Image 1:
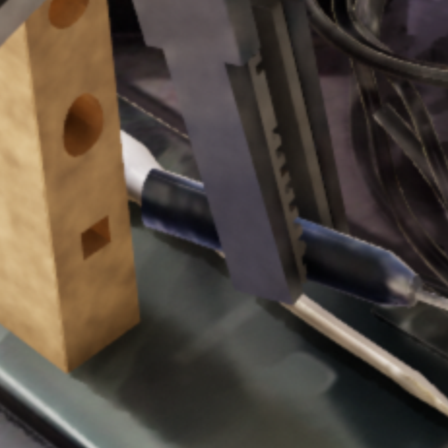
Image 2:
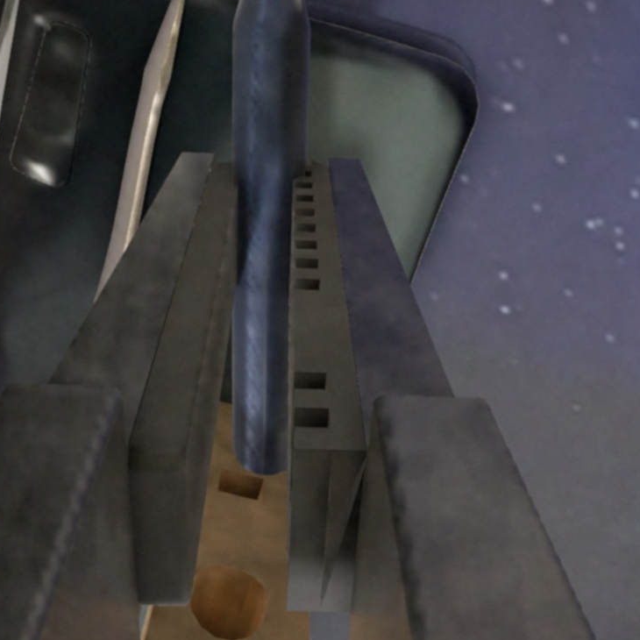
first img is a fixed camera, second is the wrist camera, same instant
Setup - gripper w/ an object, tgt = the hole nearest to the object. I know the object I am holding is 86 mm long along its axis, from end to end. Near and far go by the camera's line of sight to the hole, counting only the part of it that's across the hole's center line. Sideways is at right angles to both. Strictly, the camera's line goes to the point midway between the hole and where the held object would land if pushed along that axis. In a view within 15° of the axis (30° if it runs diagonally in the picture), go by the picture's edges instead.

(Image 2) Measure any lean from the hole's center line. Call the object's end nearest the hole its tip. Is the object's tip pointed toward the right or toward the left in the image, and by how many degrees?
Toward the right, 14.1°
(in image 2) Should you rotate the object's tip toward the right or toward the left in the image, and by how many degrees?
Toward the left, 14.1°
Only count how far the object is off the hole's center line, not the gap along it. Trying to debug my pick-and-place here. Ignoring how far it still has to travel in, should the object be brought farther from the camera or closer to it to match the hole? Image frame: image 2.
Closer
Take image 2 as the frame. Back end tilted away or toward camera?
toward
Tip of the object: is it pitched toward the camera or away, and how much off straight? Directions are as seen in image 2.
Away, 3.6°
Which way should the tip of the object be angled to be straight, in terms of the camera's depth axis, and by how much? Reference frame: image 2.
Toward the camera, 3.6°
